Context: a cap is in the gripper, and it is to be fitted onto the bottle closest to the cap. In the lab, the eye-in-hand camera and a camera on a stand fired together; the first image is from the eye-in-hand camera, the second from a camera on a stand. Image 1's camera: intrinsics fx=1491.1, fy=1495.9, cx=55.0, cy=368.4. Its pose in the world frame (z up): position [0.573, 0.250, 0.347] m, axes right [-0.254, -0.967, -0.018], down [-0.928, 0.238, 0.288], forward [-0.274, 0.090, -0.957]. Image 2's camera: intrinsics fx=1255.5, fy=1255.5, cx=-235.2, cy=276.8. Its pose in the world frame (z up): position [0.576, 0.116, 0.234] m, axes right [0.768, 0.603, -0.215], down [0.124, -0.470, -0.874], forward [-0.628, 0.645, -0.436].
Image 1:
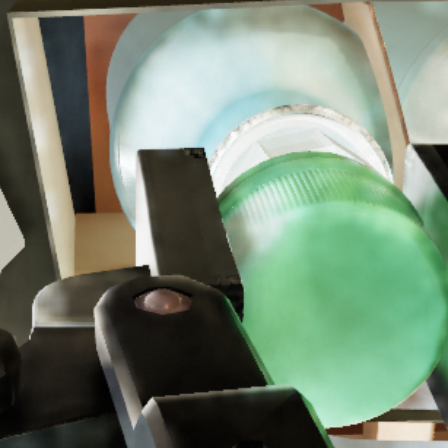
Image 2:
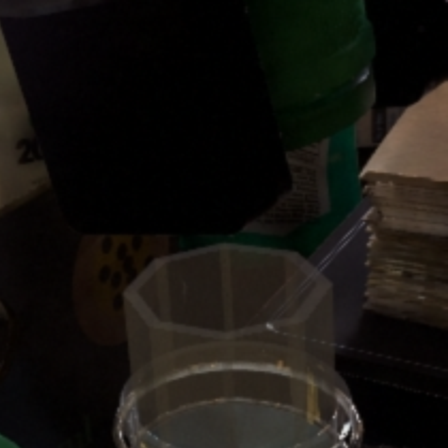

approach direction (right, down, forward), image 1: [0.02, -0.29, 0.96]
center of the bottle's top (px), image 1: (316, 228)
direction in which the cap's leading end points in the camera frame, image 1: [-0.01, -0.42, 0.91]
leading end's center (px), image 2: (241, 120)
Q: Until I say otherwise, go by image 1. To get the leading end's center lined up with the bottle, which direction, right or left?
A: right
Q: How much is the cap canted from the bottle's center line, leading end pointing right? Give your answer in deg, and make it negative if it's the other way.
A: -2
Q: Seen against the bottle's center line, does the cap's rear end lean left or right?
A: right
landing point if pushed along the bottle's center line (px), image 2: (250, 272)
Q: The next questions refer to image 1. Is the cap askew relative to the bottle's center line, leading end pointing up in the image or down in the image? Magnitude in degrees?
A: 8 degrees up
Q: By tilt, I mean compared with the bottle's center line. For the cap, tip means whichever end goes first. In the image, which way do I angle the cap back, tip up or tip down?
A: Tip down
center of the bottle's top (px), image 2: (224, 288)
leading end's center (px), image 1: (303, 257)
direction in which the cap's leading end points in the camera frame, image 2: [0.32, 0.89, 0.34]
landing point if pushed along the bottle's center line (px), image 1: (283, 226)
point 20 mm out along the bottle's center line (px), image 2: (213, 113)
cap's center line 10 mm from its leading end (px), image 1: (318, 289)
